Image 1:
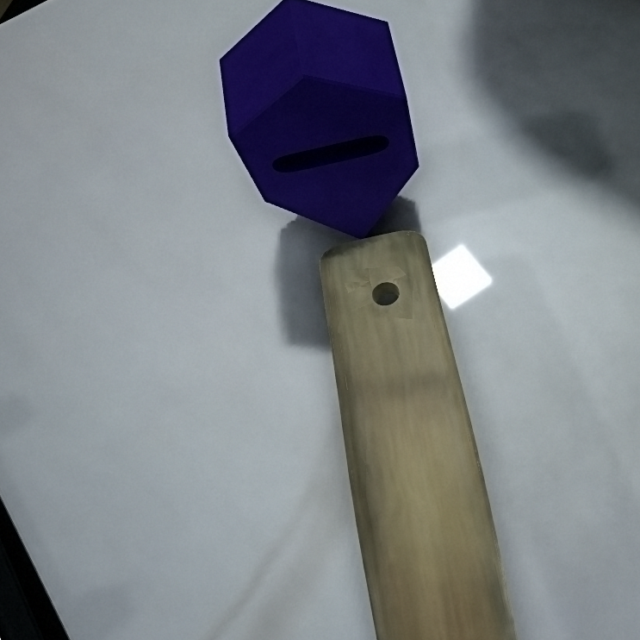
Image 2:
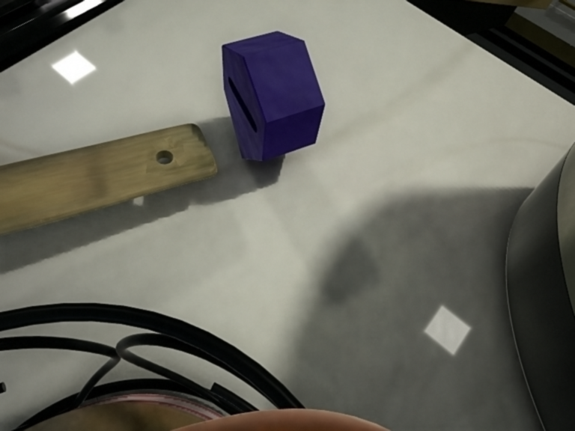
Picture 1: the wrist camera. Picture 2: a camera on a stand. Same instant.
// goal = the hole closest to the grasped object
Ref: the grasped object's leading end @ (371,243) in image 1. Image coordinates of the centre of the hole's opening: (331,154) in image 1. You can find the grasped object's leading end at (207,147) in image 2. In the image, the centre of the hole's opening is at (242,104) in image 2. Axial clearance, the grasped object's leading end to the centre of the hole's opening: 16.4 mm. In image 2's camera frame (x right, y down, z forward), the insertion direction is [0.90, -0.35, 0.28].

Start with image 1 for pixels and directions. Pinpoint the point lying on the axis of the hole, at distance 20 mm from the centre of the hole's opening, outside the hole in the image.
(344,225)
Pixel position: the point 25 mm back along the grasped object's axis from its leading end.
(387,327)
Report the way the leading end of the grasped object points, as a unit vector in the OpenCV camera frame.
[-0.21, -0.86, 0.46]
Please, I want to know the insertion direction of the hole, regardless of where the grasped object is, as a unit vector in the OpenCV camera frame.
[-0.22, -0.91, 0.35]
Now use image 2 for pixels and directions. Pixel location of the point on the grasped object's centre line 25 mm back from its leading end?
(143,163)
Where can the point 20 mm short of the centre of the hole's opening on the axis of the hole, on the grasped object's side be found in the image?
(191,119)
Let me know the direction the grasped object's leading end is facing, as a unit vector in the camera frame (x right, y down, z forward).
[0.88, -0.29, 0.38]
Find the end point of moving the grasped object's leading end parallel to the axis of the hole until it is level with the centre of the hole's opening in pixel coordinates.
(245,135)
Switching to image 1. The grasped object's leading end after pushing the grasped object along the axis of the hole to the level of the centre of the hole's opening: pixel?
(360,189)
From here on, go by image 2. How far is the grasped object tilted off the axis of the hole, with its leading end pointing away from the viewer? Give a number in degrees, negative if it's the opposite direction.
+5.5
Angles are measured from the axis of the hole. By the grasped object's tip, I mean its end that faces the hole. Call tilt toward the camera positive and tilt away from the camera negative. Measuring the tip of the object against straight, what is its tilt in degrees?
-5.5°
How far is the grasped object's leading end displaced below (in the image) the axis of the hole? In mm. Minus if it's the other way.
+12
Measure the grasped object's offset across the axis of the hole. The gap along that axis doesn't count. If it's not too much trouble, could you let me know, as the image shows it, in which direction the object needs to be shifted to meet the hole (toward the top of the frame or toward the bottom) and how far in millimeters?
Toward the top of the frame, 12 mm
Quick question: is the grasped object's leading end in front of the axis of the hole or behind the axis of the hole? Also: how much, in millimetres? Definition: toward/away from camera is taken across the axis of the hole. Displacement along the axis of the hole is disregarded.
9 mm behind
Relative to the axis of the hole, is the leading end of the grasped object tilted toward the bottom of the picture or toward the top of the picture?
down
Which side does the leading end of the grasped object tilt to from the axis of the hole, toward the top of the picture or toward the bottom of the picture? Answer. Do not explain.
down
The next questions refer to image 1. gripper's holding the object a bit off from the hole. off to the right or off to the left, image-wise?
to the right
